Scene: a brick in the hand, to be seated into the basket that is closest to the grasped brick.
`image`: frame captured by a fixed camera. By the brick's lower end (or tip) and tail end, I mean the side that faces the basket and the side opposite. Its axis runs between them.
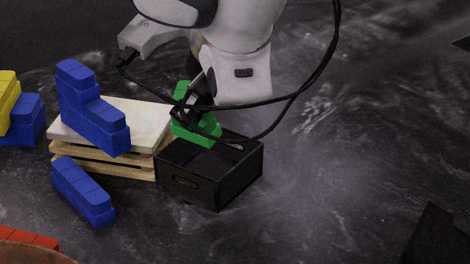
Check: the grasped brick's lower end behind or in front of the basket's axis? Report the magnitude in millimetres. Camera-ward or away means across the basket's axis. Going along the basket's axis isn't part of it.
Hard to tell from this view: probably between 23.0 mm in front and 13.0 mm in front. I'd look again from closer, or from another side.
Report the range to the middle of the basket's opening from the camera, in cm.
128.3 cm
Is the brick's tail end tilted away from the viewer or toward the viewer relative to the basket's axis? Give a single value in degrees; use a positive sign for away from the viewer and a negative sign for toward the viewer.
-12
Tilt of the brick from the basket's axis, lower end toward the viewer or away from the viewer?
away
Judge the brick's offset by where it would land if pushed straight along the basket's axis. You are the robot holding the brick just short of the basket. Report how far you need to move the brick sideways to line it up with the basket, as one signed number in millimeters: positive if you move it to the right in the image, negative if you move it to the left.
+15.1 mm
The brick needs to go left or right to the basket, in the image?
Right
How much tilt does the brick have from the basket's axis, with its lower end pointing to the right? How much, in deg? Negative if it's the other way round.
8
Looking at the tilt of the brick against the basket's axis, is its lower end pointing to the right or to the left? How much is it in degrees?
8 deg right
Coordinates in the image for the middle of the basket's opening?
(208,149)
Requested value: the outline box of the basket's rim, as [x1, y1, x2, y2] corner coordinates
[155, 120, 261, 181]
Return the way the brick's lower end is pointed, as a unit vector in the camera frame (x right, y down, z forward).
[0.14, 0.69, 0.71]
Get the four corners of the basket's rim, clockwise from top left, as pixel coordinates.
(155,156), (201,120), (261,142), (217,181)
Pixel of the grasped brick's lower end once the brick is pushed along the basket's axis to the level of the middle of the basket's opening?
(198,156)
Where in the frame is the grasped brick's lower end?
(197,133)
